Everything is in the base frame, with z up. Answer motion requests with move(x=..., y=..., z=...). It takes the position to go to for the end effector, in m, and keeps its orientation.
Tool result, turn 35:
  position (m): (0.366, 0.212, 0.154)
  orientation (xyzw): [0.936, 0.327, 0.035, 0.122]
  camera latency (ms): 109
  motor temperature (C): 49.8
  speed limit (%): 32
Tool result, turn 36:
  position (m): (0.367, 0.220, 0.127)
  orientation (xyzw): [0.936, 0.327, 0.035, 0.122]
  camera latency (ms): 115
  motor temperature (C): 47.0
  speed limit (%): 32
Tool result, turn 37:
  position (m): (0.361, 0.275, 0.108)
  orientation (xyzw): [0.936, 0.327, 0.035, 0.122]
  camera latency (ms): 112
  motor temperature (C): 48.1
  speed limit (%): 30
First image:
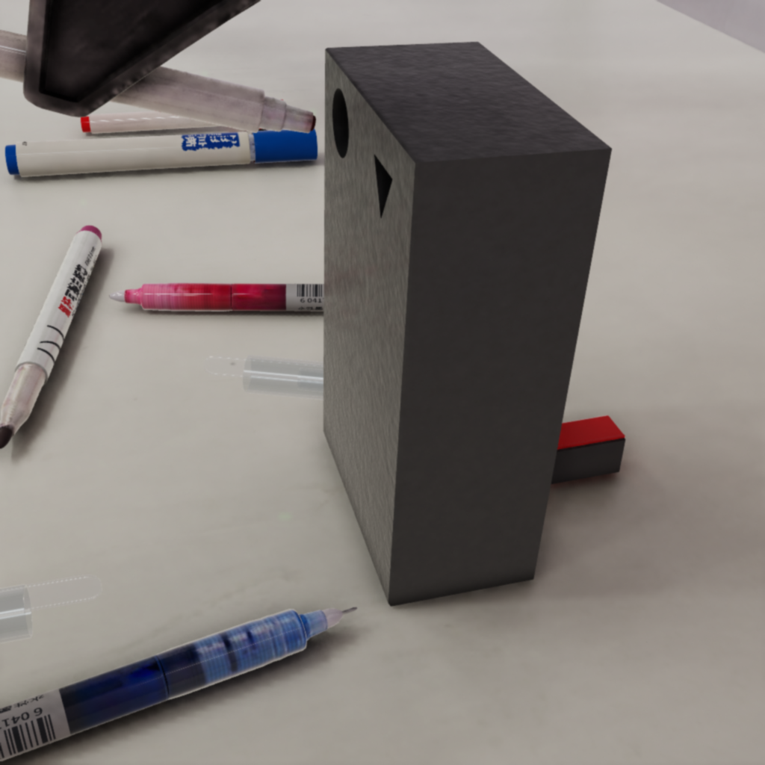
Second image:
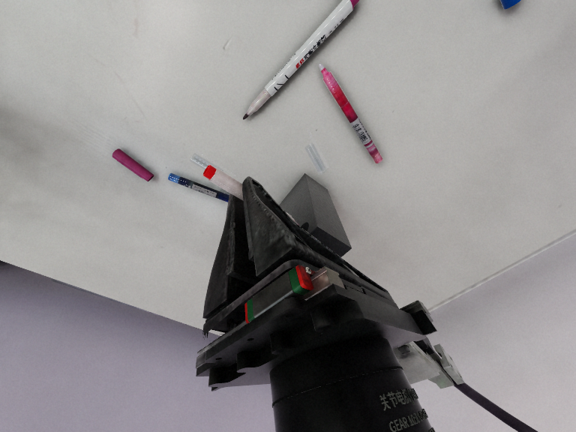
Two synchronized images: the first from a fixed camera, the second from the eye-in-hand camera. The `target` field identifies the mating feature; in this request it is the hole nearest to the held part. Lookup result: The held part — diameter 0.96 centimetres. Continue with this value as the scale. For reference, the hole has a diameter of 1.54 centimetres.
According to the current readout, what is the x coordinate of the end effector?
0.361
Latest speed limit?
30%
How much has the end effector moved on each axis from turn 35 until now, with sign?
(-0.005, 0.063, -0.046)
